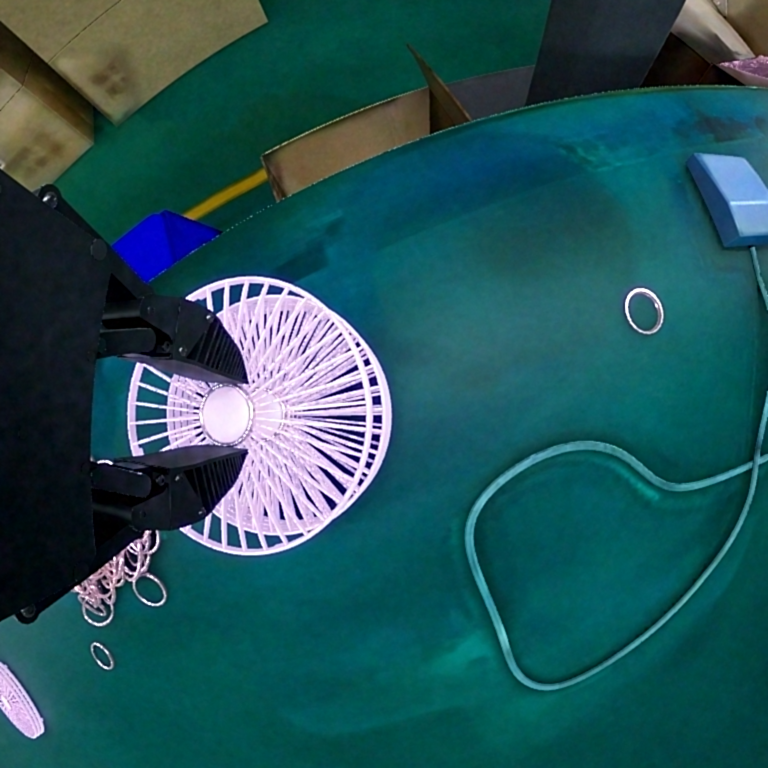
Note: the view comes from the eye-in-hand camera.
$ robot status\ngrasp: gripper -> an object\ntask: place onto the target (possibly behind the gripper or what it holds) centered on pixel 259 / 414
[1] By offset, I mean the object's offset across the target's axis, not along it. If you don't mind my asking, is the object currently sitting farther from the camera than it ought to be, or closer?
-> farther
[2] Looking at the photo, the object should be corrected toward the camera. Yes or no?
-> Yes
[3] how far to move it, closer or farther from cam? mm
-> closer, 2.9 mm
